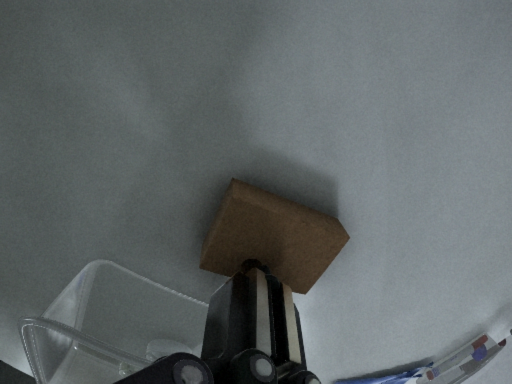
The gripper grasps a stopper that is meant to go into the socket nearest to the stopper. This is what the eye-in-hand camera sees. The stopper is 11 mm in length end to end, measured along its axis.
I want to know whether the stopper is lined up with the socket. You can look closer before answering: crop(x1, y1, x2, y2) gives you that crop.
crop(210, 230, 310, 330)
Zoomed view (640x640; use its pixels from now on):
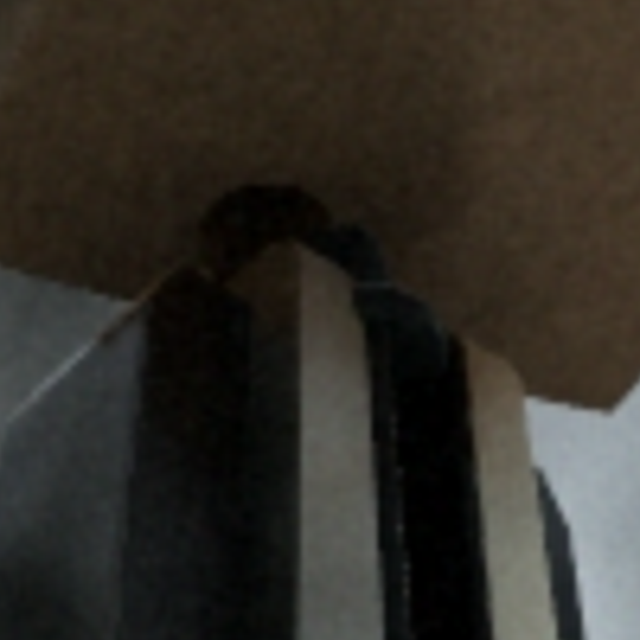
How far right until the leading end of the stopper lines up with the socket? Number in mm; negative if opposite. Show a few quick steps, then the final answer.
Leading end at (335, 252), socket at (263, 236)
Gap along the axis ≈ 0.6 mm
Pushed straight in, it lands at (334, 246)
Its miss has a component of 68.6 px right
Scale that way ≈ 16.1 px/mm
Offset = 68.6 / 16.1 = 4.3 mm
Answer: -4.3
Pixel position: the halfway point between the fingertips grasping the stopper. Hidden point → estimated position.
(295, 373)
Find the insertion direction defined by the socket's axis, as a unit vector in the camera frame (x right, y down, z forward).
[-0.10, -0.45, 0.89]
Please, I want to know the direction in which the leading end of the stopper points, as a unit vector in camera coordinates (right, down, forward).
[-0.11, -0.43, 0.90]
